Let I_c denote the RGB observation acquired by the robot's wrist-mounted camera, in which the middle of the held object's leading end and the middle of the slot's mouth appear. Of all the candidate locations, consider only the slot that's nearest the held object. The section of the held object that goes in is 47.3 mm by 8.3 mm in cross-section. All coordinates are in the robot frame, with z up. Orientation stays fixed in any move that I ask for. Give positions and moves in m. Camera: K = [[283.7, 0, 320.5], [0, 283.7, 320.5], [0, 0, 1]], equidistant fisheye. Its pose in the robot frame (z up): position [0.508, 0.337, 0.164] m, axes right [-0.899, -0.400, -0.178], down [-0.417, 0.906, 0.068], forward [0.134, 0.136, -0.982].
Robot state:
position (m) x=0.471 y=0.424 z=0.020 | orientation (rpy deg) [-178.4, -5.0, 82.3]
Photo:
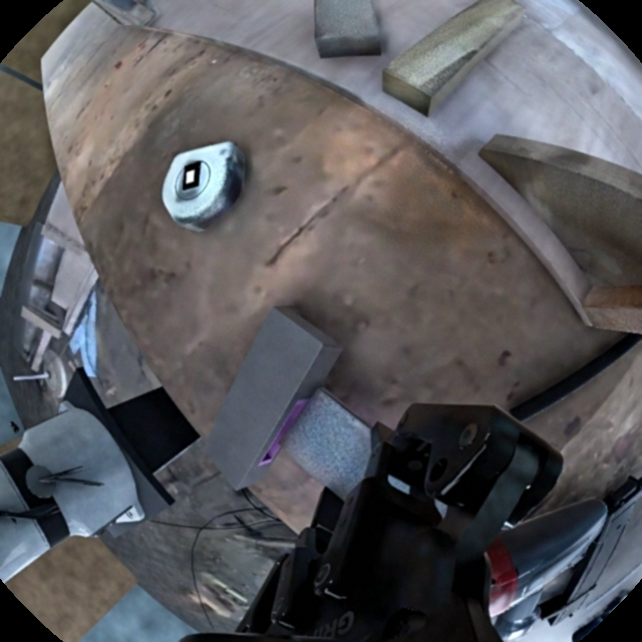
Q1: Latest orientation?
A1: [-178.4, -5.0, 82.3]
